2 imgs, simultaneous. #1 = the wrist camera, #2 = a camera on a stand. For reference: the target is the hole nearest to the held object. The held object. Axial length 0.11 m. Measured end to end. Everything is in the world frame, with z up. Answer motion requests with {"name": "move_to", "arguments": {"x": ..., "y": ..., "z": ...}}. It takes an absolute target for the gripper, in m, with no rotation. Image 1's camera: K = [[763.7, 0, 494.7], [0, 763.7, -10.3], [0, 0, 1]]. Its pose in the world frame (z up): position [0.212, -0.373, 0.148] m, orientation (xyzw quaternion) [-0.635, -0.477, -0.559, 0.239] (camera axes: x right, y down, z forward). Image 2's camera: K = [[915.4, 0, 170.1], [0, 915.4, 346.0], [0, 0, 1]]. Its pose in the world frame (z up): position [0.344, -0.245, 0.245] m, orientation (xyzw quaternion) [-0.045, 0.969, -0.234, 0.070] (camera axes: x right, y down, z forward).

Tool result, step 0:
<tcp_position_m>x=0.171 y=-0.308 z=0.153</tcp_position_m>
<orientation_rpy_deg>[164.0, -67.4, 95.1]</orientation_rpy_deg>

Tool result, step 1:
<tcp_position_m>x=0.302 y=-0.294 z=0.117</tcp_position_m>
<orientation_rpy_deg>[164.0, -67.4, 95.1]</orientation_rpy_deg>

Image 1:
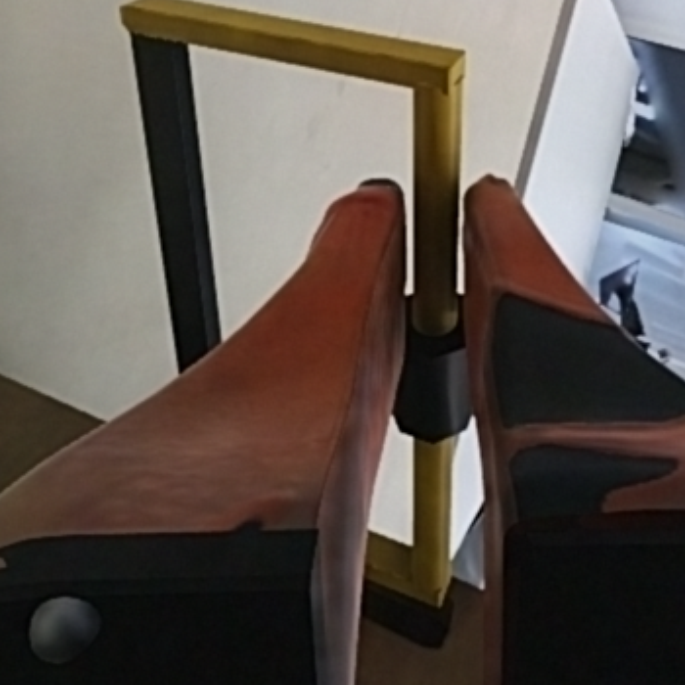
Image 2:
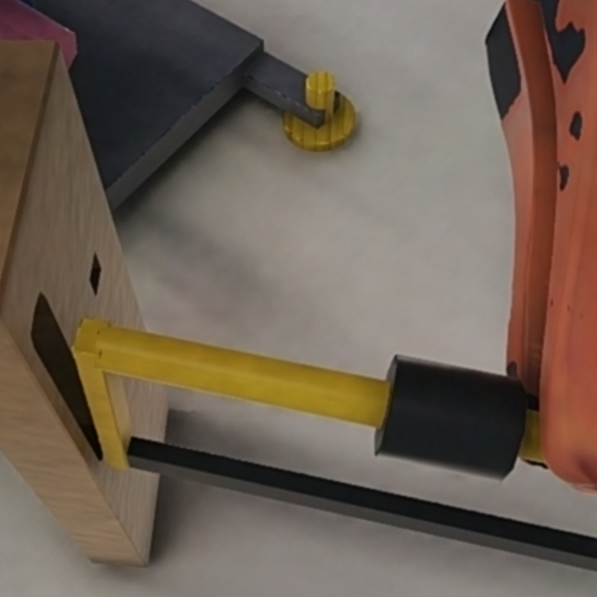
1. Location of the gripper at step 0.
x=0.171 y=-0.308 z=0.153
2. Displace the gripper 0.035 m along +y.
{"name": "move_to", "arguments": {"x": 0.302, "y": -0.259, "z": 0.117}}
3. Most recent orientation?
[164.0, -67.4, 95.1]
